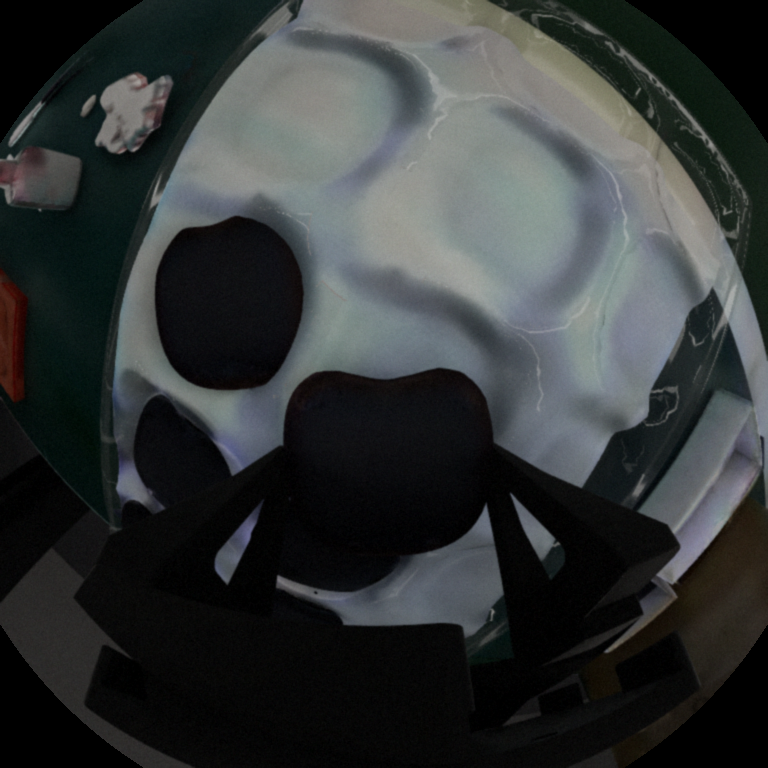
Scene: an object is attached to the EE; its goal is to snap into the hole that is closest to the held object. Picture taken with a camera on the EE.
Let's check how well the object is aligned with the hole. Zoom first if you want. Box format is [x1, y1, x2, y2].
[110, 220, 540, 650]
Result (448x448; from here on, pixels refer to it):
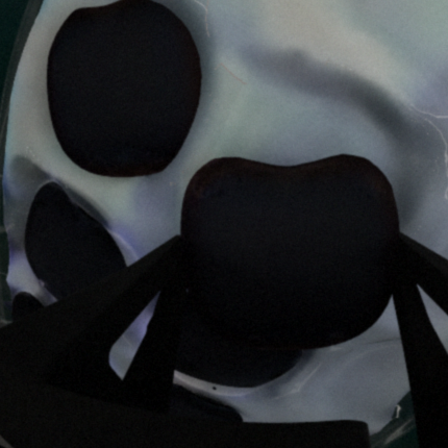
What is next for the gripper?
Tilt the object's rear end 9 deg away from the viewer, pivoting on its leading end. Move the object 1.73 cm to the right and 0.91 cm toward the viewer. Then guide it straight in.
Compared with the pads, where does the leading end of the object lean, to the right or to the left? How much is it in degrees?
Right, 2 deg
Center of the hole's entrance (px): (327, 203)
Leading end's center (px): (288, 257)
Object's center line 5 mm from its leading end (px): (288, 263)
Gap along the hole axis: 2.11 cm
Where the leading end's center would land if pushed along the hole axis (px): (288, 230)
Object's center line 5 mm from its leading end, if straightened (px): (288, 265)
